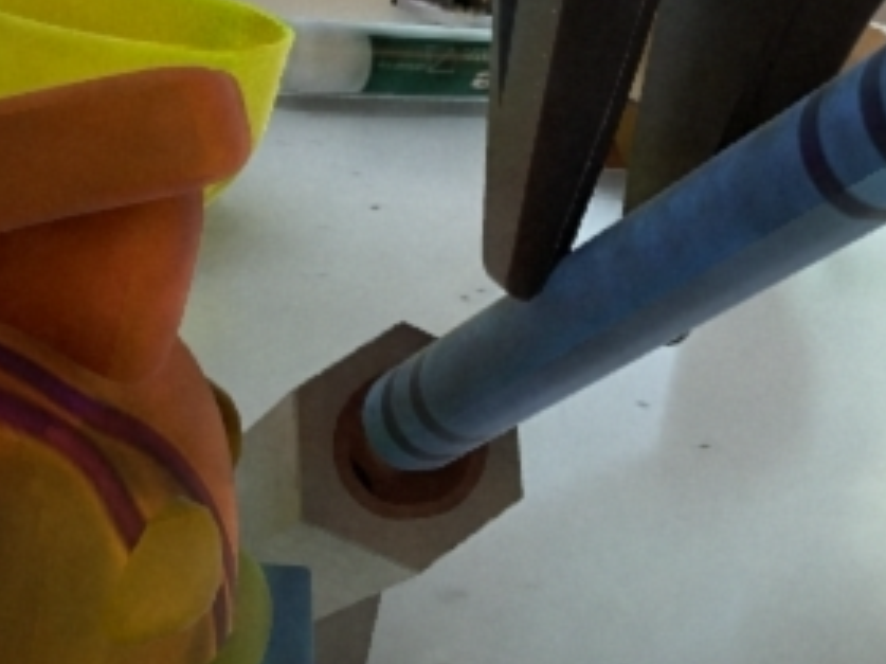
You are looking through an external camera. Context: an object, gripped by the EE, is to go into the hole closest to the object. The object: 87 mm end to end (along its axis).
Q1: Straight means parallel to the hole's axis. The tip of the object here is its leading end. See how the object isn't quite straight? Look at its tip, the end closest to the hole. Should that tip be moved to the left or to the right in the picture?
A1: Right
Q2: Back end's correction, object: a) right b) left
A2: b
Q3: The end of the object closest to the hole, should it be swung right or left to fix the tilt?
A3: It should be swung right.
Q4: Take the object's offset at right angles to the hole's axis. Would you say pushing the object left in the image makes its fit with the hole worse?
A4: Yes
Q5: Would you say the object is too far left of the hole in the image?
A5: Yes
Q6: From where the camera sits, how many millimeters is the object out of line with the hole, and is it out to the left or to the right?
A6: 0.9 mm, to the left
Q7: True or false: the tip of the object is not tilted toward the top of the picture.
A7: True
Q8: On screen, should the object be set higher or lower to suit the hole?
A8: lower
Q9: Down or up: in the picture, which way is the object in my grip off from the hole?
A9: up
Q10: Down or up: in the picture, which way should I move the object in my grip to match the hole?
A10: down
